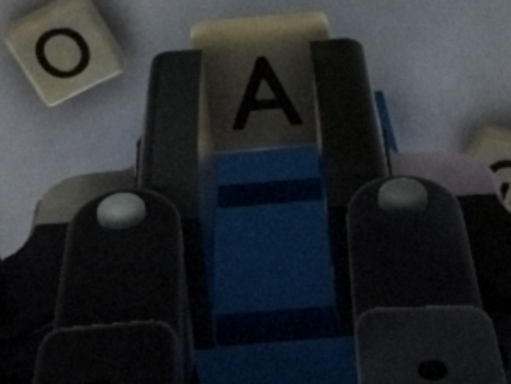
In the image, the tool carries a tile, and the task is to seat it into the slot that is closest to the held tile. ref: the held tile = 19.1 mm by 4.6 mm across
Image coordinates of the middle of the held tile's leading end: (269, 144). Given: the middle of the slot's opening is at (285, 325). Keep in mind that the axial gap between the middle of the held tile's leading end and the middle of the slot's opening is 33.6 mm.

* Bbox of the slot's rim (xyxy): [213, 303, 359, 347]
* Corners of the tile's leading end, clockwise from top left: (202, 142), (334, 130), (337, 146), (202, 158)
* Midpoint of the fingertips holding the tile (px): (266, 104)
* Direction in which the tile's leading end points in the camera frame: [0.09, 0.95, 0.31]
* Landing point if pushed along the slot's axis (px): (288, 341)
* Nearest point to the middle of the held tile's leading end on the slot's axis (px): (266, 131)

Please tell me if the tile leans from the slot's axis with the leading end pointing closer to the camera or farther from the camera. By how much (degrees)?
0.3° farther

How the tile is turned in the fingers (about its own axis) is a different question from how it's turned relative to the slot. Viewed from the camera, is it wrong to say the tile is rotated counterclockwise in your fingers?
No

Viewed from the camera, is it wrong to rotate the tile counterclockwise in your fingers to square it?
Yes

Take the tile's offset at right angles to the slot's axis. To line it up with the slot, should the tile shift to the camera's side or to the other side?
the other side

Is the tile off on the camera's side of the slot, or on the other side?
the camera's side
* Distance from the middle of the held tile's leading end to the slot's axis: 3.9 mm
